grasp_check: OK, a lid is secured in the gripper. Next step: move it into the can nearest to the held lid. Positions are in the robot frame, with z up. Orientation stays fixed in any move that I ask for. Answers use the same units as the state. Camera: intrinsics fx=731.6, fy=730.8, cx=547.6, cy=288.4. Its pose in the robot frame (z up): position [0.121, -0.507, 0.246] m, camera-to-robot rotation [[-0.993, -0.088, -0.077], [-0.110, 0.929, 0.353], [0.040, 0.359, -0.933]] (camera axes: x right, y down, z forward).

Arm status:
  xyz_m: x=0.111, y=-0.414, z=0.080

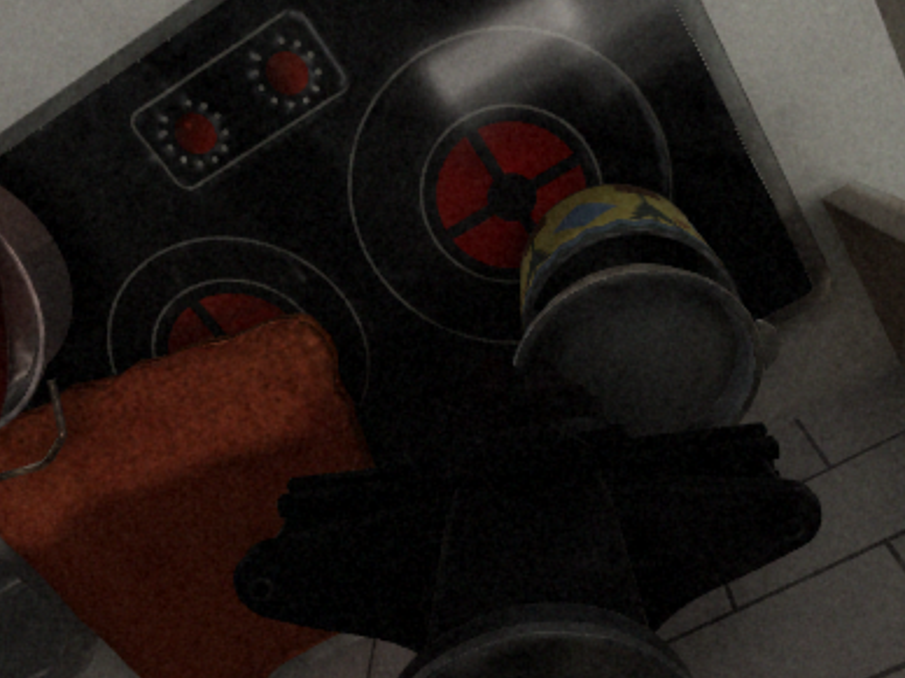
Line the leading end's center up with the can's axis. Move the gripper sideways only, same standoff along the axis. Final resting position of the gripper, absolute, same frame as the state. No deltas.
x=0.109, y=-0.416, z=0.080
